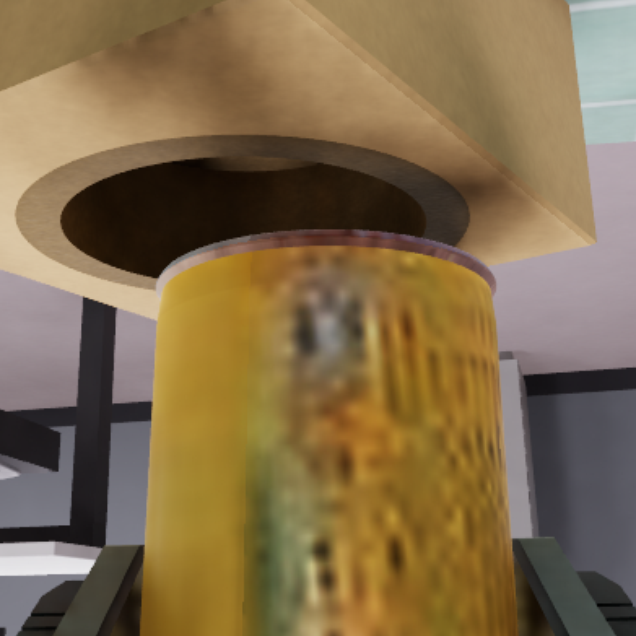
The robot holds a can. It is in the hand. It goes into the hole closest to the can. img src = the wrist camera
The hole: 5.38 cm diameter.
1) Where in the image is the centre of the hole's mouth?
(245, 232)
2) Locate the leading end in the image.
(325, 287)
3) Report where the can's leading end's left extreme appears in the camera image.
(157, 287)
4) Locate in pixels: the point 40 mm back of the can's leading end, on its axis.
(327, 567)
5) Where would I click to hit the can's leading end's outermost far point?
(320, 332)
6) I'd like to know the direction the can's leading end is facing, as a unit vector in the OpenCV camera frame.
[0.00, -0.94, 0.34]
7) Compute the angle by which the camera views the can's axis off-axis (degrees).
72.2°
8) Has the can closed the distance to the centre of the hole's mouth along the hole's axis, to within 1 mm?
No
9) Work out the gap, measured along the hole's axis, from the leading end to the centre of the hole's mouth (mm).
7.8 mm
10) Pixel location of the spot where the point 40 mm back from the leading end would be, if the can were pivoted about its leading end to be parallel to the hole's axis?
(332, 567)
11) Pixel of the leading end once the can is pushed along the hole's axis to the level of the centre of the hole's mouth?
(324, 238)
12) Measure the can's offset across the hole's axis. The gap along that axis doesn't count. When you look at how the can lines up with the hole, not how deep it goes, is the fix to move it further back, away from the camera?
No
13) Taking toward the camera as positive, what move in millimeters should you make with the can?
3.1 mm
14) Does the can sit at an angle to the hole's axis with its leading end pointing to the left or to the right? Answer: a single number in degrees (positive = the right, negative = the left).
0.9
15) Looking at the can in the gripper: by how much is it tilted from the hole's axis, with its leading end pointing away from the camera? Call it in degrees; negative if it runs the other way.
0.2
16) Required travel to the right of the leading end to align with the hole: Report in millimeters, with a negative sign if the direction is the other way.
-11.9
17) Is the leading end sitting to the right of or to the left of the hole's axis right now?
Right
